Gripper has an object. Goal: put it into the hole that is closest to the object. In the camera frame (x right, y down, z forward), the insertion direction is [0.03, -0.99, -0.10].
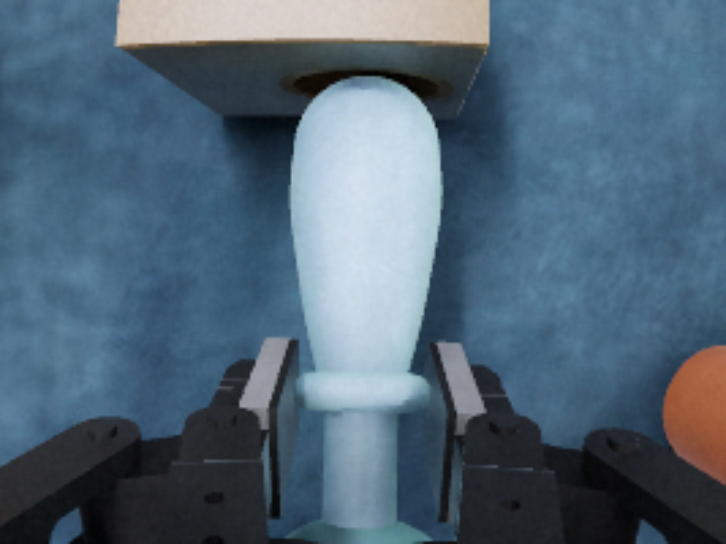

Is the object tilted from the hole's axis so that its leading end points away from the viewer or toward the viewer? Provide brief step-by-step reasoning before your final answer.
If it were straight, the object would be seen about 78° from end-on
It's seen about 66° from end-on
Its back end leans 78 - 66 = 12° toward the viewer, so its leading end points away from the viewer
Final answer: Away
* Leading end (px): (367, 82)
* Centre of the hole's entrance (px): (366, 86)
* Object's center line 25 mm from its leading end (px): (365, 191)
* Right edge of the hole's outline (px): (439, 90)
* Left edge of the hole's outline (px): (293, 85)
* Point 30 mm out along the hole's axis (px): (362, 213)
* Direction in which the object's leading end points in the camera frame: [0.02, -0.99, 0.11]
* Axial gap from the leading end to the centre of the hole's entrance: 1.5 mm
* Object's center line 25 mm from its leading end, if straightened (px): (364, 195)
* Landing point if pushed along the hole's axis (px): (368, 76)
